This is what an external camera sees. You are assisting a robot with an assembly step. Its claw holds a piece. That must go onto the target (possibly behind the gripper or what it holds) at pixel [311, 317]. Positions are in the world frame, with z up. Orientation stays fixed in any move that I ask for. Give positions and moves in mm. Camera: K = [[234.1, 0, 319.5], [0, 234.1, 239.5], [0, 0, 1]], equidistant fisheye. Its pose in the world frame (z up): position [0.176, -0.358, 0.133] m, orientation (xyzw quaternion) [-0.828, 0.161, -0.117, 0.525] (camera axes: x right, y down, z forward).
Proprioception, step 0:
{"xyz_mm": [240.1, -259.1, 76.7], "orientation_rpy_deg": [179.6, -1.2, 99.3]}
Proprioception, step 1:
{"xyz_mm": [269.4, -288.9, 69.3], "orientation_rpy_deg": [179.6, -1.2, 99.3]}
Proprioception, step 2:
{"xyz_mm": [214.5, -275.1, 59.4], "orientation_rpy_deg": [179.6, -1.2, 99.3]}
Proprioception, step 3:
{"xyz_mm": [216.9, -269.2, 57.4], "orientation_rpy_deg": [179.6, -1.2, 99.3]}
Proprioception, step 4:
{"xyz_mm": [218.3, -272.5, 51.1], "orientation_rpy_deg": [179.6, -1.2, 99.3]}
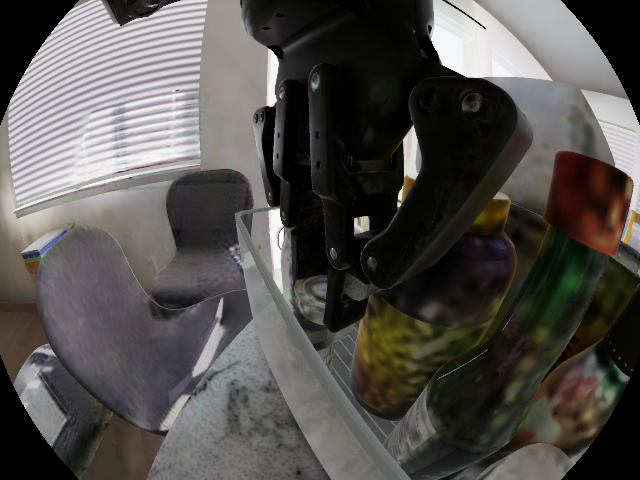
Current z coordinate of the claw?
51.1

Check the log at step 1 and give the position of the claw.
[269.4, -288.9, 69.3]

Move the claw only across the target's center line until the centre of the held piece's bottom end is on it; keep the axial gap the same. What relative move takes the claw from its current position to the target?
[-7.1, 2.2, 0.0]
